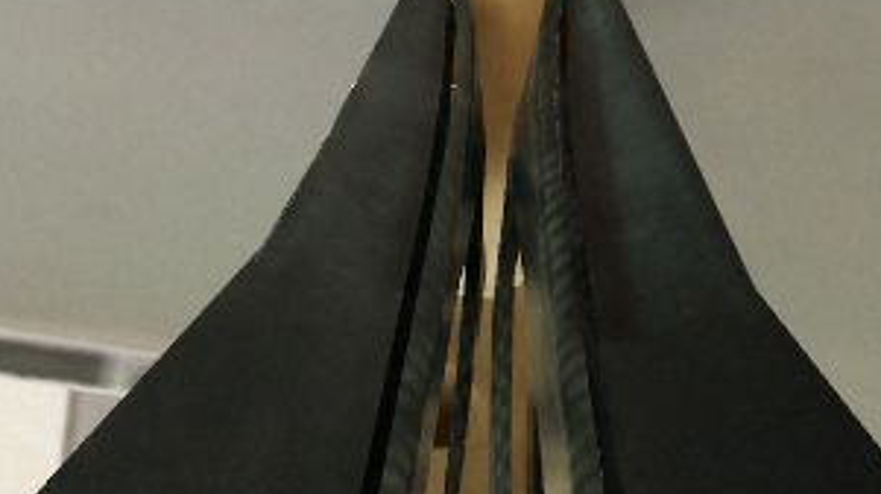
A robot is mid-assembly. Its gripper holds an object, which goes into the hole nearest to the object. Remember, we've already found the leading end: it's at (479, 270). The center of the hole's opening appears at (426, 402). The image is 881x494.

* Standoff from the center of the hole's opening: 16 mm

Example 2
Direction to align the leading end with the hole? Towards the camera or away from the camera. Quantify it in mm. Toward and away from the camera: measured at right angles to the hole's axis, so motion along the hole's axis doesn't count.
Towards, 3 mm

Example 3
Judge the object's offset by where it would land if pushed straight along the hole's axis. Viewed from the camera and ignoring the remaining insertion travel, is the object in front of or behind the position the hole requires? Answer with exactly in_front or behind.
behind
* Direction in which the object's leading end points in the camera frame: [-0.01, 0.72, 0.69]
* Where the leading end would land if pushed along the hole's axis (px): (468, 379)
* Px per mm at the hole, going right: 11.6

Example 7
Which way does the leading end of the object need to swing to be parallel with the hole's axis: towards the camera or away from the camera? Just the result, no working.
Away

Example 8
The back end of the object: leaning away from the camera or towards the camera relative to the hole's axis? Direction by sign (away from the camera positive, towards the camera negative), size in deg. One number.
5.0
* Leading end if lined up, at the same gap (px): (432, 294)
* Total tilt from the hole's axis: 5.0°
